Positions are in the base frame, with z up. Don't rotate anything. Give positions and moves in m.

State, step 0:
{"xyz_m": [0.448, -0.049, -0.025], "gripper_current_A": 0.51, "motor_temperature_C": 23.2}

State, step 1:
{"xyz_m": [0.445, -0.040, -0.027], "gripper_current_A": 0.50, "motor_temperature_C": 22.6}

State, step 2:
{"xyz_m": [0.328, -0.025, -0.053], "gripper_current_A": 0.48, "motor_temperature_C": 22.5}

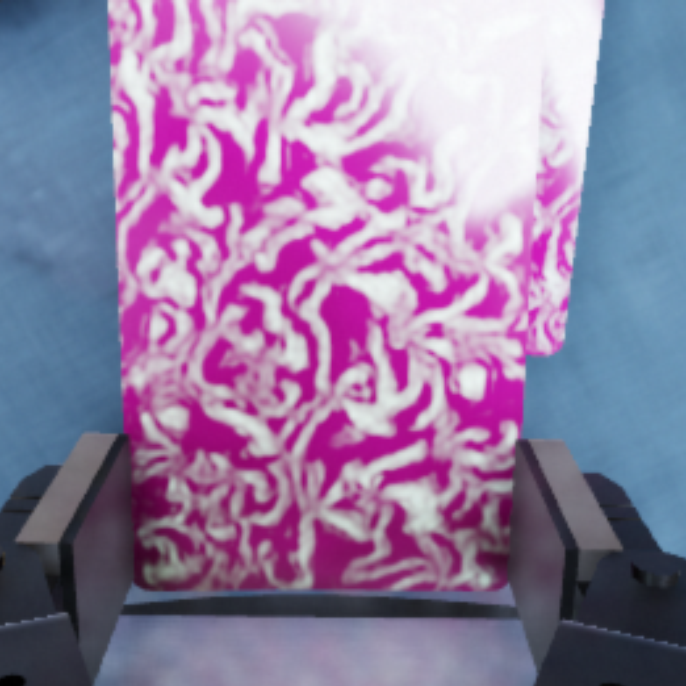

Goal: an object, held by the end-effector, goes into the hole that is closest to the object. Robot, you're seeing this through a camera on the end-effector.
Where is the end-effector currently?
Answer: [0.328, -0.025, -0.053]
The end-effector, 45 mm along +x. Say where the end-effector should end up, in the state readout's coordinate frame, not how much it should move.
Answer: [0.373, -0.025, -0.053]
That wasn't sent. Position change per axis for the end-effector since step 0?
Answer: [-0.120, 0.024, -0.028]
